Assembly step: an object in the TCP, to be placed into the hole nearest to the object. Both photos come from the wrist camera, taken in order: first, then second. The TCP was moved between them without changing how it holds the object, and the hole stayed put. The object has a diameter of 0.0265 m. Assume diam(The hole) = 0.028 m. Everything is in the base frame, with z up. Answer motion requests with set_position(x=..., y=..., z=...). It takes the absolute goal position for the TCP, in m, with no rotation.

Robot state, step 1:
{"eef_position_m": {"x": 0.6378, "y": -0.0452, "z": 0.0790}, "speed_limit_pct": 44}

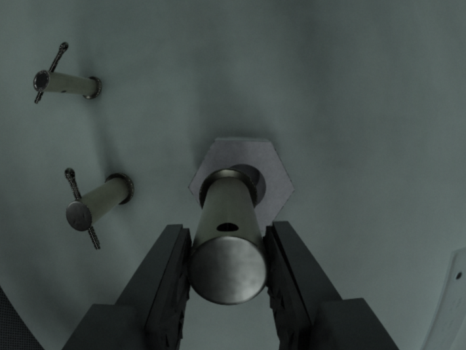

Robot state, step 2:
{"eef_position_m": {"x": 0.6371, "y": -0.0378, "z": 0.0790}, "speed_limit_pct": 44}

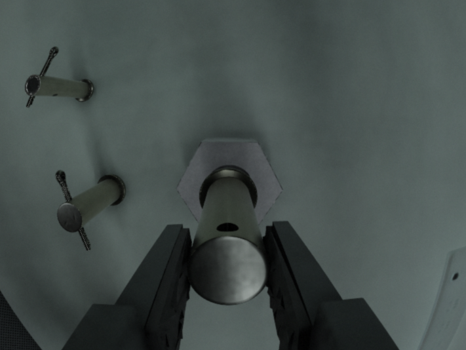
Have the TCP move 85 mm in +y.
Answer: set_position(x=0.6371, y=0.0472, z=0.0790)
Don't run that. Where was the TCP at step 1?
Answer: {"x": 0.6378, "y": -0.0452, "z": 0.0790}
